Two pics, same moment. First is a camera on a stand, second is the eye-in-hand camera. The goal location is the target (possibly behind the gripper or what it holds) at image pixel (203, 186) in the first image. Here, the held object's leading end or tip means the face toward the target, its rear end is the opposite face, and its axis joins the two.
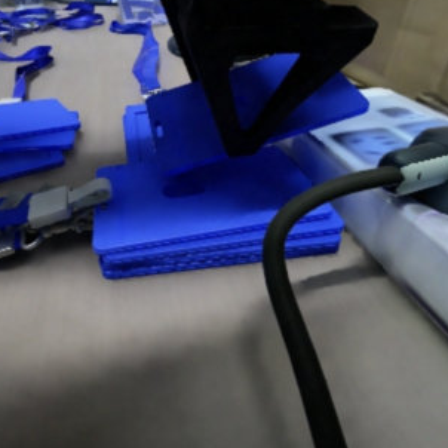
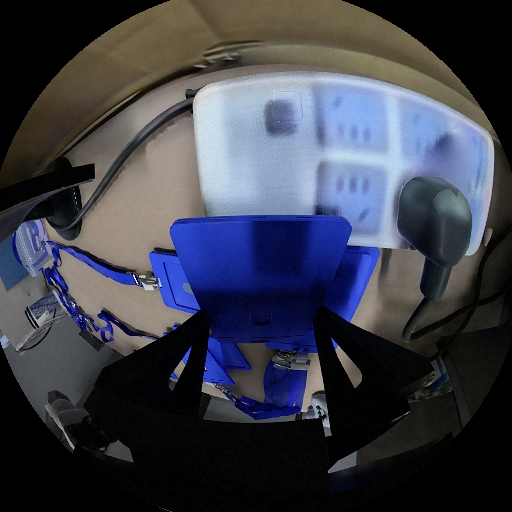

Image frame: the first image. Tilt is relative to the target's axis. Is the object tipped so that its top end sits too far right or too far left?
left

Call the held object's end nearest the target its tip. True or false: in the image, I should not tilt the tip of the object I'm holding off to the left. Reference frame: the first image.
False

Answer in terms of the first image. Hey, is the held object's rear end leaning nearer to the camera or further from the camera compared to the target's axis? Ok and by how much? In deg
nearer, 16.8°

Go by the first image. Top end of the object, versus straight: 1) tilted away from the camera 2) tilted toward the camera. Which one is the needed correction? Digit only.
1

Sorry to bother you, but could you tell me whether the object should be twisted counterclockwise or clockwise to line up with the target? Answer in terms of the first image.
Counterclockwise

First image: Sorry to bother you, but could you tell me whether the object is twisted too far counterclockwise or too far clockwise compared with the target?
Clockwise

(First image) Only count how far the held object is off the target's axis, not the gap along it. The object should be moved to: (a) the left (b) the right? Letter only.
a

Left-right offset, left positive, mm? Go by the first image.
-22.2 mm

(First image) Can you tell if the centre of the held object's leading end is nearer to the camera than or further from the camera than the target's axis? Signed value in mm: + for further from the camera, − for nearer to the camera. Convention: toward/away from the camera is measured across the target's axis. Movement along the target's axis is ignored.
+40.8

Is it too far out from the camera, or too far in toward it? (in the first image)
Too far out from the camera, 40.8 mm.
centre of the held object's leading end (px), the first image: (245, 106)
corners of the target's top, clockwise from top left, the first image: (95, 167), (278, 143), (337, 211), (91, 251)
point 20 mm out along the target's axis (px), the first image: (202, 152)
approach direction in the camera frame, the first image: [0.03, 0.86, 0.51]
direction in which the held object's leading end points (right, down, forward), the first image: [0.23, 0.66, 0.71]
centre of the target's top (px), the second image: (310, 313)
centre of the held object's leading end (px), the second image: (261, 301)
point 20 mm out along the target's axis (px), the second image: (309, 334)
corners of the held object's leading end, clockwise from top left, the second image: (170, 218), (350, 215), (302, 335), (217, 338)
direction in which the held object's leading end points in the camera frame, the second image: [-0.02, -0.68, 0.73]
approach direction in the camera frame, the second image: [0.22, -0.47, 0.86]
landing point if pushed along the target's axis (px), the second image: (269, 274)
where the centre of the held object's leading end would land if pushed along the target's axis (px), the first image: (243, 149)

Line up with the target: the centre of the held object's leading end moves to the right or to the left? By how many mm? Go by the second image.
right, 32.5 mm

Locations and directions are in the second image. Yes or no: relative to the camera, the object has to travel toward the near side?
No

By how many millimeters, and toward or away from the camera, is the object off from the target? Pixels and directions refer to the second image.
33.1 mm toward the camera.
